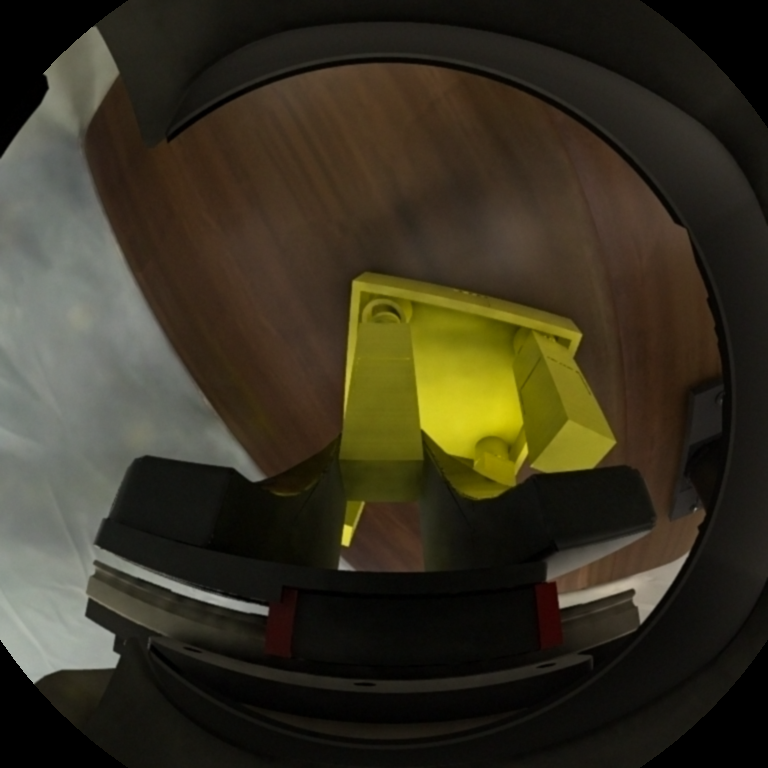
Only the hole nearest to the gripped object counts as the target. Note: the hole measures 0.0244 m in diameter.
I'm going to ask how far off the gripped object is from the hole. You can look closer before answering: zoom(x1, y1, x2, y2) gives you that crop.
zoom(290, 280, 410, 400)
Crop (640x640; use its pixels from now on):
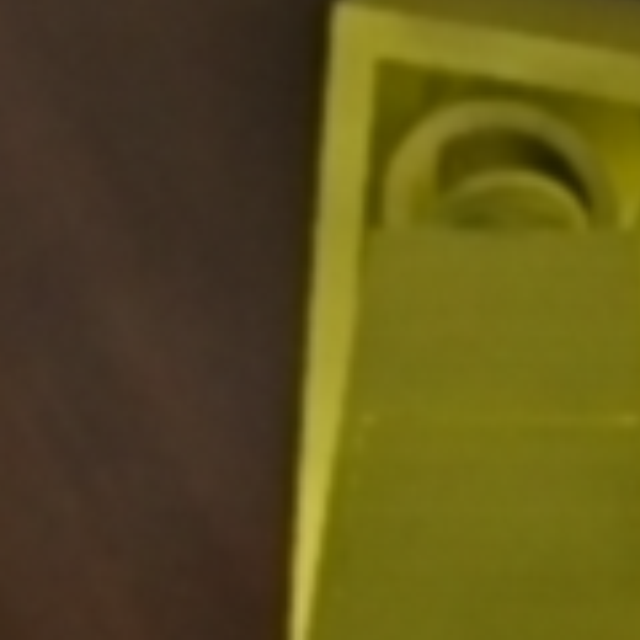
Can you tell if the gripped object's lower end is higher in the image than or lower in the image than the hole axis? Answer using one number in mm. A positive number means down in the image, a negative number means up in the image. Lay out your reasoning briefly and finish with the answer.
Leading end at [508, 235], hole at [499, 216]
Gap along the axis ≈ 5.6 mm
Pushed straight in, it lands at [519, 220]
Its miss has a component of 2.8 px down in the image
Scale that way ≈ 7.12 px/mm
Offset = 2.8 / 7.12 = 0.4 mm
Final answer: +0.4
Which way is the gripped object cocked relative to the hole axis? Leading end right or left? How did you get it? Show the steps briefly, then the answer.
Leading end at [508, 235]
50 mm back along its center line: [503, 466]
If it were straight, that would be at [392, 406]
The difference has a component of 106.5 px right
At about 9.43 px/mm, that's 106.5 / 9.43 = 11.3 mm
Its back end leans asin(11.3 / 50) = 13° that way, so its leading end points left
Final answer: left
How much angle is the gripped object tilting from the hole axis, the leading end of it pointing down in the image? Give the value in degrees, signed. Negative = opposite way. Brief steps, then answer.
Leading end at [508, 235]
50 mm back along its center line: [503, 466]
If it were straight, that would be at [392, 406]
The difference has a component of 55.0 px down in the image
At about 8.59 px/mm, that's 55.0 / 8.59 = 6.4 mm
Its back end leans asin(6.4 / 50) = 7° that way, so its leading end points up in the image
Final answer: -7
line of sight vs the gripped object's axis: 29°
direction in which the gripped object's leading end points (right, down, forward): [0.01, -0.63, 0.77]
